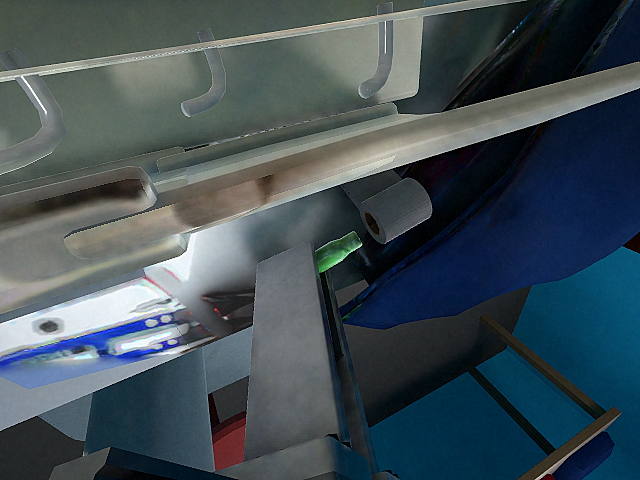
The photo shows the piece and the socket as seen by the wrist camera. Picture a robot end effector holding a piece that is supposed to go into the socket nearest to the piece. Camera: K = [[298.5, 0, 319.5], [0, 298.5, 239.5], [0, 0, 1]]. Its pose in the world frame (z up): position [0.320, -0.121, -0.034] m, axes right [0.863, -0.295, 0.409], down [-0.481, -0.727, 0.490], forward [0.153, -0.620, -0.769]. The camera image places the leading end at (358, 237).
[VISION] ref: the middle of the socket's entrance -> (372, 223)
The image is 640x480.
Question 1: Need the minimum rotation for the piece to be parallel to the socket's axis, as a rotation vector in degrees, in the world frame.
[0, 11, -12]
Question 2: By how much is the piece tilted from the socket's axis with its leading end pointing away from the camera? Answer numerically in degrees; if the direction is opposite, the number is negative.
-16
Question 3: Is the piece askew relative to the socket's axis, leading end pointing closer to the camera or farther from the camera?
Closer
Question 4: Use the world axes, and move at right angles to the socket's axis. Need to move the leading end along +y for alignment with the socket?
Yes
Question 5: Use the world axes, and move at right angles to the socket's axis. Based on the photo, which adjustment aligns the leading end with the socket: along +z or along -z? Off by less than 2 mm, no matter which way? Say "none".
+z
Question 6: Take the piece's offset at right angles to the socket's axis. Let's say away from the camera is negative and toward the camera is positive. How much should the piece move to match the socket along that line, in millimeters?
+9 mm
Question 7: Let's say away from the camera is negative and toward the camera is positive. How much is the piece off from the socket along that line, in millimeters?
-9 mm
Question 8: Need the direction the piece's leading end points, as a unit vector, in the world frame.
[0.96, 0.20, 0.19]
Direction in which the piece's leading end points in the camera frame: [0.85, -0.52, -0.13]
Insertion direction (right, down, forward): [0.86, -0.48, 0.15]
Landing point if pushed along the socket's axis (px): (369, 231)
